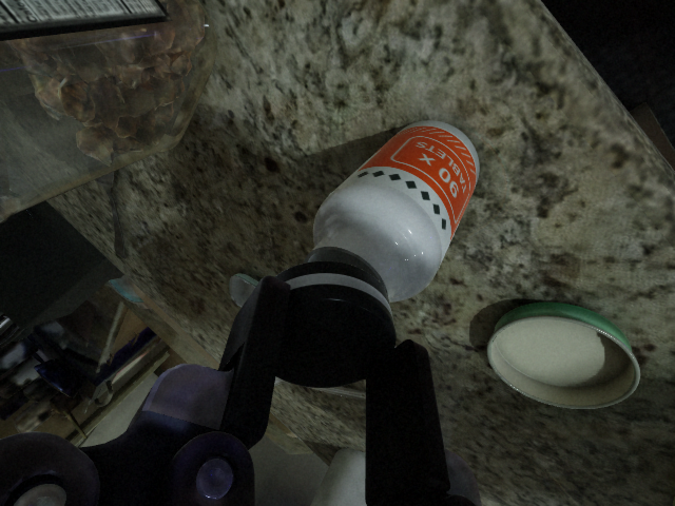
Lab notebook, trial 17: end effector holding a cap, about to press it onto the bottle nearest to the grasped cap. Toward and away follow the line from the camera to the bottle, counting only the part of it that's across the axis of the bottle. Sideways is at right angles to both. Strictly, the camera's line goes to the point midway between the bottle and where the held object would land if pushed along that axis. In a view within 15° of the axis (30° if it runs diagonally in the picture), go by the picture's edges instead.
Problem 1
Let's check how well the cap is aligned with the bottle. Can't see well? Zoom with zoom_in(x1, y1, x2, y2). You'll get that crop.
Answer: zoom_in(210, 210, 420, 420)
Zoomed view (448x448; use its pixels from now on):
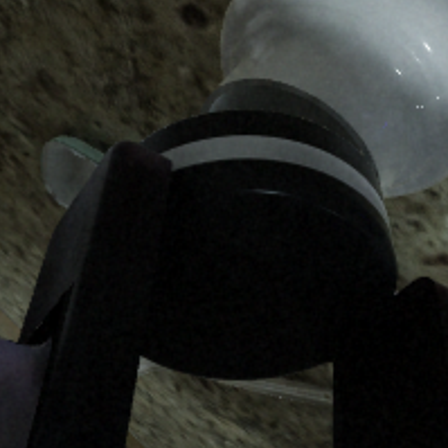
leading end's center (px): x=243, y=217
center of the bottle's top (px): x=284, y=163
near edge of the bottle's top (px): x=328, y=104
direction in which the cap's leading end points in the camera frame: [-0.04, -0.60, 0.80]
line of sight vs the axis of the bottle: 49.8°
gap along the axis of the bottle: 12.6 mm
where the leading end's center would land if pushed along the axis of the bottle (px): x=283, y=163
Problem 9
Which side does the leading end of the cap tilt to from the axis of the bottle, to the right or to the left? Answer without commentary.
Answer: left
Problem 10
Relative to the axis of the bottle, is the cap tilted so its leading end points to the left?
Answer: yes
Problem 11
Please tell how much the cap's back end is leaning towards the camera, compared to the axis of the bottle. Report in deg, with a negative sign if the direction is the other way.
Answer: 15.2
